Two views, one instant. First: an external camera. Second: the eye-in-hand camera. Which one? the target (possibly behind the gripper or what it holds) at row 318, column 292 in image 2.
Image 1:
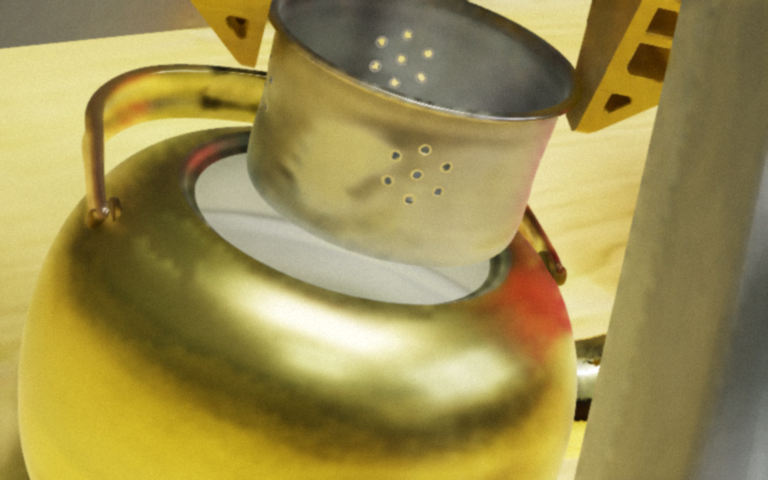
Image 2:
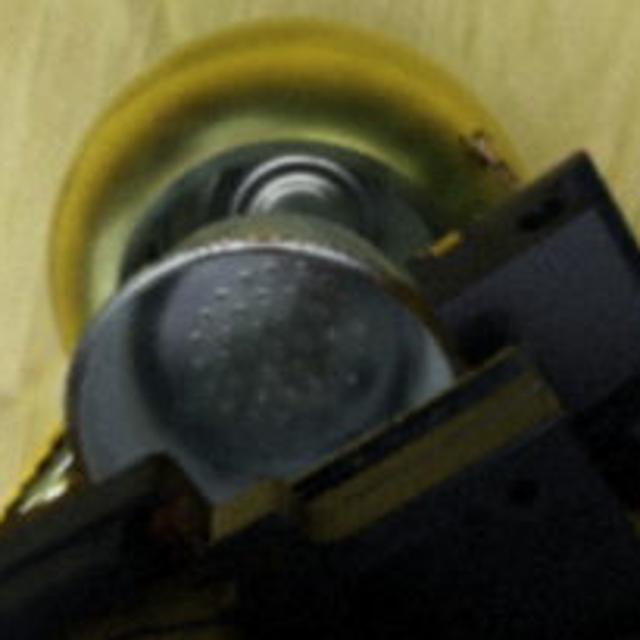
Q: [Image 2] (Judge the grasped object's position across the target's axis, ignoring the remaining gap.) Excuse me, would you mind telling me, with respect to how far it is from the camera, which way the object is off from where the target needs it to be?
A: Too far from the camera
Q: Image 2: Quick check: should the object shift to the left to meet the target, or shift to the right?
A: It should shift to the right.
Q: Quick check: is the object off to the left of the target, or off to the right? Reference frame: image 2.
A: It's off to the left.
